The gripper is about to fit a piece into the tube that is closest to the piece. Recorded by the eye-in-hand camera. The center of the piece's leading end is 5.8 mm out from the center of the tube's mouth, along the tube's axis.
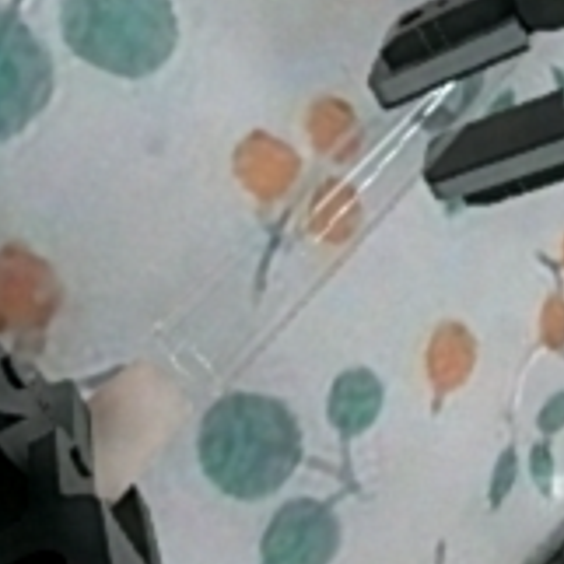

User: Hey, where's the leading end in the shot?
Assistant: (164, 385)
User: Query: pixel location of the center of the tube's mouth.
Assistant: (185, 362)
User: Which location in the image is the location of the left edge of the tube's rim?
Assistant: (154, 332)
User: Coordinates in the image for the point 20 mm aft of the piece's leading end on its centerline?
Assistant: (94, 454)
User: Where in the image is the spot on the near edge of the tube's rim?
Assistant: (192, 355)
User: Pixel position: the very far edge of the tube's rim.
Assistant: (179, 369)
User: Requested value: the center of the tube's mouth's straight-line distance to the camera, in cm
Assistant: 15.9 cm
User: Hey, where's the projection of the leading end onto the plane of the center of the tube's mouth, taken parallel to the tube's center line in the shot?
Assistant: (184, 365)
